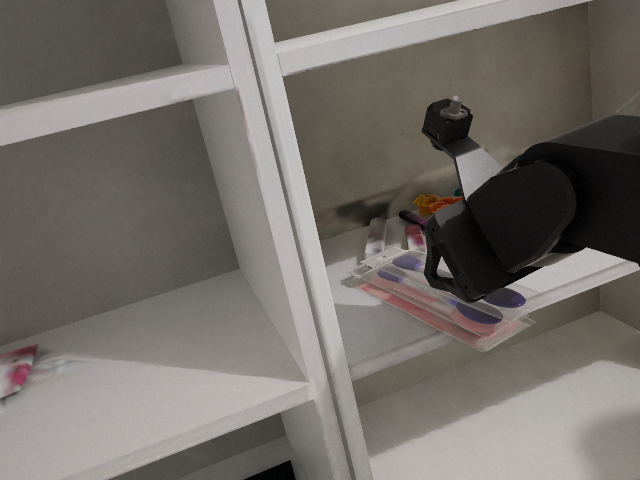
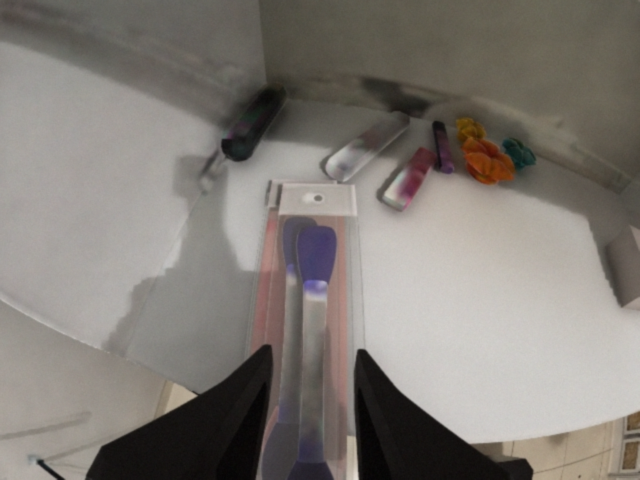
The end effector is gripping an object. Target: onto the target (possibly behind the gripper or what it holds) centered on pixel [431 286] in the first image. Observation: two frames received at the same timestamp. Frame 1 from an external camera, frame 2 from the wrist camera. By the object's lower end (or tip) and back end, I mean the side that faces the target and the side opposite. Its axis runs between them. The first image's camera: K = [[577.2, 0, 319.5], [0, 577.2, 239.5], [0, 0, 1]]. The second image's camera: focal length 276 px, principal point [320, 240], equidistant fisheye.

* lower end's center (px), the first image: [440, 279]
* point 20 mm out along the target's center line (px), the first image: [428, 265]
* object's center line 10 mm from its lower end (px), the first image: [438, 269]
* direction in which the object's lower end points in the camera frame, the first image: [0.22, 0.92, 0.34]
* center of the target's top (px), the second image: [291, 343]
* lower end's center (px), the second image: [314, 345]
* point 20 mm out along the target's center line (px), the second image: [287, 333]
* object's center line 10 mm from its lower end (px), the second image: [313, 340]
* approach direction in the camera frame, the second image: [-0.01, 0.54, 0.84]
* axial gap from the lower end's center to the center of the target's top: 3 mm
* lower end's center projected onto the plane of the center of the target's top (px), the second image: [314, 346]
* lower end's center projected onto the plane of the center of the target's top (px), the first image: [440, 282]

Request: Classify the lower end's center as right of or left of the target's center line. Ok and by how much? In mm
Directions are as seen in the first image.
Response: right, 8 mm

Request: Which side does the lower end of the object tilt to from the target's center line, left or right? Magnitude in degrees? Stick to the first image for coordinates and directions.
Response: right, 1°

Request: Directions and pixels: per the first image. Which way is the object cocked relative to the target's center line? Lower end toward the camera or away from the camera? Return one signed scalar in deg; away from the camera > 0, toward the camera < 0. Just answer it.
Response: -1

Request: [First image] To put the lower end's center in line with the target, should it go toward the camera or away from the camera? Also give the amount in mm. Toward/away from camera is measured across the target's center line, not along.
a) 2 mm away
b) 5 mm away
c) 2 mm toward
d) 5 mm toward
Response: d

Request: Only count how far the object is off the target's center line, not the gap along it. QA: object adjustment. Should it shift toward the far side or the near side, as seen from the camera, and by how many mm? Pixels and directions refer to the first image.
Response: Near side, 5 mm
